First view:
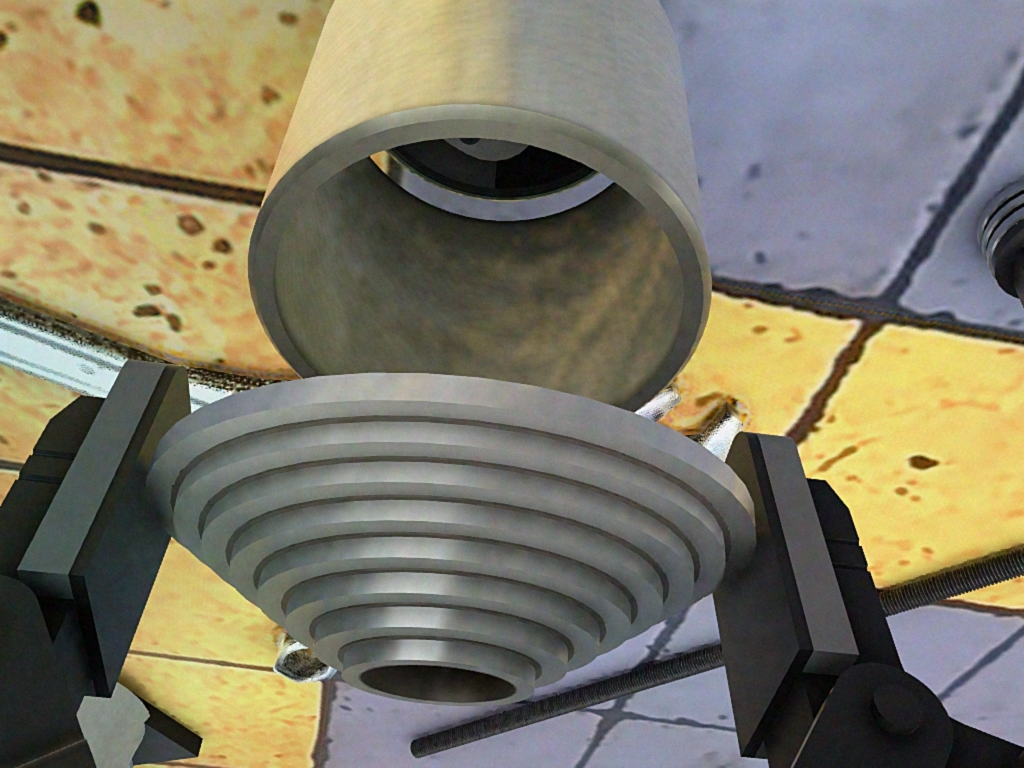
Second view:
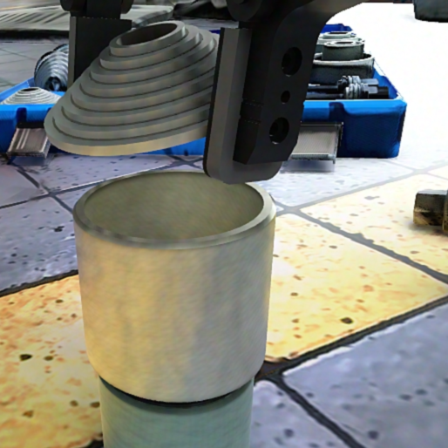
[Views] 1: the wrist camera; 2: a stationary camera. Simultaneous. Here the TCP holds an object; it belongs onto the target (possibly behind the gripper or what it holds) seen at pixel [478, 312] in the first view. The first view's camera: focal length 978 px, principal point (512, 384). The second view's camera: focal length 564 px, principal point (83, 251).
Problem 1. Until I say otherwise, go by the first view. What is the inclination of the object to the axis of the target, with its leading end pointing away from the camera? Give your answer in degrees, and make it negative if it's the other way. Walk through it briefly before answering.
If it were straight, the object would be seen about 56° from end-on
It's seen about 68° from end-on
Its back end leans 68 - 56 = 12° farther from the camera, so its leading end points closer to the camera
Answer: -12
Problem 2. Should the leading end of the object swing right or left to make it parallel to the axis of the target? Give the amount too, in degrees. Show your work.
Leading end at (454, 518)
20 mm back along its center line: (438, 676)
If it were straight, that would be at (440, 663)
The difference has a component of 0.2 px left
At about 8.57 px/mm, that's 0.2 / 8.57 = 0.0 mm
Its back end leans asin(0.0 / 20) = 0° that way
Answer: 0°
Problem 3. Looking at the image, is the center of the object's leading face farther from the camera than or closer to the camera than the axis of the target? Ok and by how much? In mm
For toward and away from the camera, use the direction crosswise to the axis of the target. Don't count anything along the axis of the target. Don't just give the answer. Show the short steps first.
The first view: leading end at (454, 518), target at (478, 312)
The second view: leading end at (160, 100), target at (171, 200)
Let g be the gap along the axis, d the offset away from the first view's camera, and s the offset to the right in the first view
s ≈ -0.5 mm
In the first view it looks 26.7 mm out along the axis: 0.69 g + 0.72 d = 26.7
In the second view it looks 31.7 mm out along the axis: 0.93 g - 0.23 d - 0.3 s = 31.7
Solving: g = 34.8 mm, d = 3.7 mm
Answer: farther, 3.7 mm
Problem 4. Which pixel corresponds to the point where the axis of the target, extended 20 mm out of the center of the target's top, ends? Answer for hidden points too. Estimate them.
(469, 413)
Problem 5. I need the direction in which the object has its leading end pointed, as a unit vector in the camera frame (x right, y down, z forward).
[0.06, -0.87, 0.50]
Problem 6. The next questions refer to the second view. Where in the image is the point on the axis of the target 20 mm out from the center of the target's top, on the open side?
(170, 144)
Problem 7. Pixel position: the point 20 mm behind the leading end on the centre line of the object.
(146, 37)
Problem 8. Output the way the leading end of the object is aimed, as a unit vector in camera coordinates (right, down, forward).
[0.27, 0.81, 0.53]
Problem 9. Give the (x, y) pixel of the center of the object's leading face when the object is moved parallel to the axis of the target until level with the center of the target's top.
(162, 203)
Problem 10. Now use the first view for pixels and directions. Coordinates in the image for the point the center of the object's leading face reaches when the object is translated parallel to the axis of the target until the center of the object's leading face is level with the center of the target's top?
(473, 328)
